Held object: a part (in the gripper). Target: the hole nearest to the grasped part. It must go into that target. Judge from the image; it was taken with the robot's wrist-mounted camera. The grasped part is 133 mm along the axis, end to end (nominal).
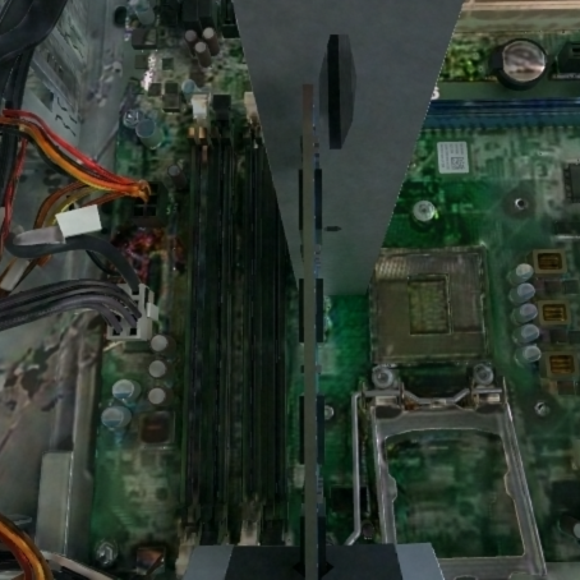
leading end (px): (310, 129)
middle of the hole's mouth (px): (336, 102)
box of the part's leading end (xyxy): [302, 84, 316, 162]
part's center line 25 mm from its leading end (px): (312, 298)
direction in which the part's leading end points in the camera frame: [-0.01, -0.98, 0.18]
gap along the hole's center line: 1.1 mm
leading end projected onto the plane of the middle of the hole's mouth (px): (310, 122)
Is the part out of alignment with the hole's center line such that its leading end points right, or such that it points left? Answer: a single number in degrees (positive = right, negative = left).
0
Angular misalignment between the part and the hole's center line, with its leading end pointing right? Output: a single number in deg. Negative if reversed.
0
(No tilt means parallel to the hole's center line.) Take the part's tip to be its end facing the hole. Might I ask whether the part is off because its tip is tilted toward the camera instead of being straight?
Yes
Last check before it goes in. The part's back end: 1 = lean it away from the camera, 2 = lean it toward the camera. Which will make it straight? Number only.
2
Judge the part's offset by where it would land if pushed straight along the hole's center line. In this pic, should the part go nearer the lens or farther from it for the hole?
Nearer
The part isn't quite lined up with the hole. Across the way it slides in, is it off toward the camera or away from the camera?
away
